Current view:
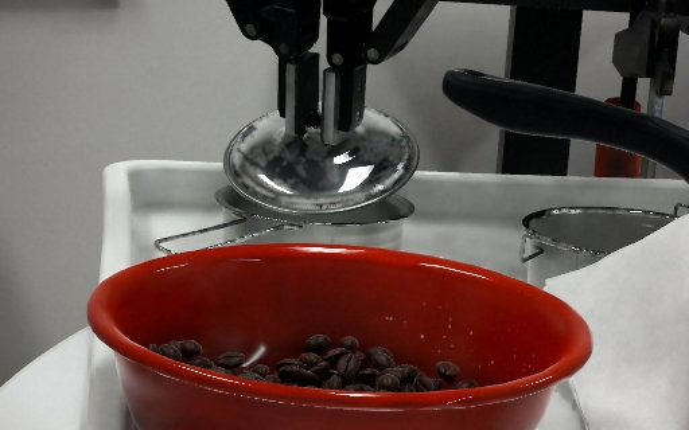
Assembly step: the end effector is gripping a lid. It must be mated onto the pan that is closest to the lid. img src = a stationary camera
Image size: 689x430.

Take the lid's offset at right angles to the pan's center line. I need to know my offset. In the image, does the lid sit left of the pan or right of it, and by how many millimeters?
Right of it, 2 mm
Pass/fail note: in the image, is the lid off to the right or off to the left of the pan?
Off to the right
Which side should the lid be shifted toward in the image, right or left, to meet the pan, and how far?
Left, 2 mm
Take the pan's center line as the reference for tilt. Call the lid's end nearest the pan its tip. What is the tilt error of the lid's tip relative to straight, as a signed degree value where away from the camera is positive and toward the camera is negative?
+24°
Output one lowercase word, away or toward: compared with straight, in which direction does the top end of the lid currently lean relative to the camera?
toward
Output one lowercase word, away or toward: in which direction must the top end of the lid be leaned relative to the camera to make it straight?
away
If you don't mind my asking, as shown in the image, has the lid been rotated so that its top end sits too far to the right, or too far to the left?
Its top end sits 6° too far to the left.
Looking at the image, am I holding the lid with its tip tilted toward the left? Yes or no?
No
